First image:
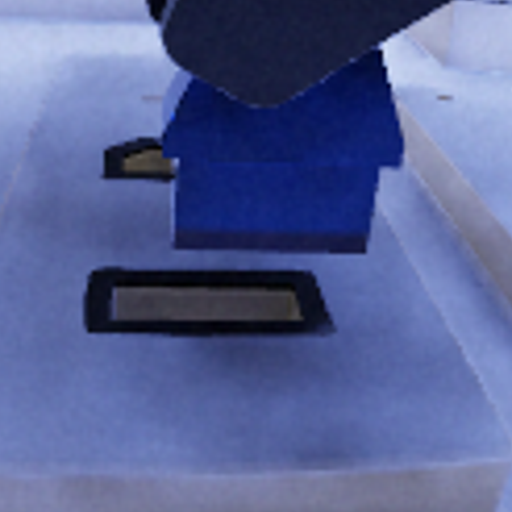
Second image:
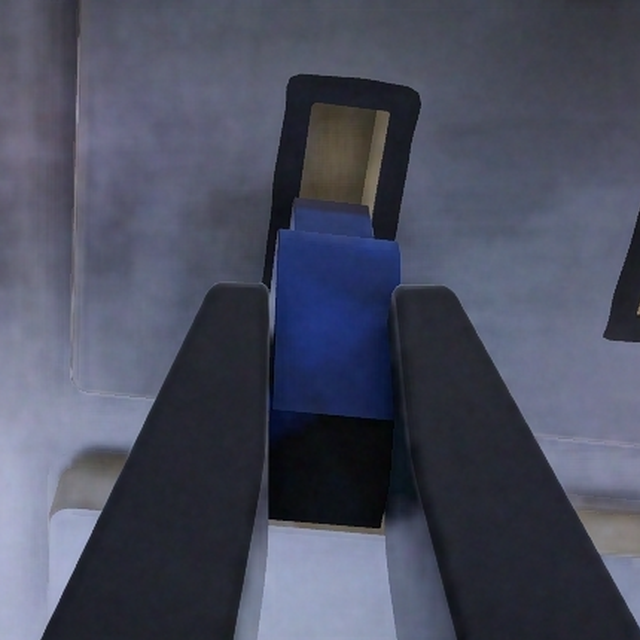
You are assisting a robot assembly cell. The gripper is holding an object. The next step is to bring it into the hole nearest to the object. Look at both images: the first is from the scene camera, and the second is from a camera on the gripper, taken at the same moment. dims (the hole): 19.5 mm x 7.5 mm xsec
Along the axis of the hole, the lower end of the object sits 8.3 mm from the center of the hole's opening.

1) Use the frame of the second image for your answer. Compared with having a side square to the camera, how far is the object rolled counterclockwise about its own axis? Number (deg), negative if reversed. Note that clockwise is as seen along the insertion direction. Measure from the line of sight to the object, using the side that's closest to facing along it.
-11
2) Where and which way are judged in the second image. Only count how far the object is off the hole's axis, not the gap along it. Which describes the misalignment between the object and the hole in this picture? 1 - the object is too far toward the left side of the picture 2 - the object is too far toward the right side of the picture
1
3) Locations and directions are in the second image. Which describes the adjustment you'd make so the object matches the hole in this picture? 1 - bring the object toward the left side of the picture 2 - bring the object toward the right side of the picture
2
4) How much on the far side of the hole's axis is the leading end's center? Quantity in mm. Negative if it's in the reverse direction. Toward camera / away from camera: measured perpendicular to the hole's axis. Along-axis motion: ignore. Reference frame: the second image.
5.1
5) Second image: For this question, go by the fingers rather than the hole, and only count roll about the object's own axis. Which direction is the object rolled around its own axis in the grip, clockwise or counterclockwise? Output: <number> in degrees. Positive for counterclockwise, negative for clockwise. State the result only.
-6
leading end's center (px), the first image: (267, 235)
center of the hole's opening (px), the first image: (206, 300)
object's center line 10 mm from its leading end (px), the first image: (278, 138)
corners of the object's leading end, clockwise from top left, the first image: (170, 217), (351, 223), (367, 254), (172, 249)
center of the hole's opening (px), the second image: (336, 203)
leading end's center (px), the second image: (317, 293)
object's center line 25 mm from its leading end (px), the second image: (328, 465)
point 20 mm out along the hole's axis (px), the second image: (347, 305)
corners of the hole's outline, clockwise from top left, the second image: (311, 100), (392, 111), (359, 296), (285, 288)
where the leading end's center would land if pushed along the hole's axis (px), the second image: (315, 253)
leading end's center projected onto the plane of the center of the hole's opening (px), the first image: (260, 307)
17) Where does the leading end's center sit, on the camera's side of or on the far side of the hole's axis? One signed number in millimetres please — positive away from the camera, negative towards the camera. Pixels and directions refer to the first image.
-0.6
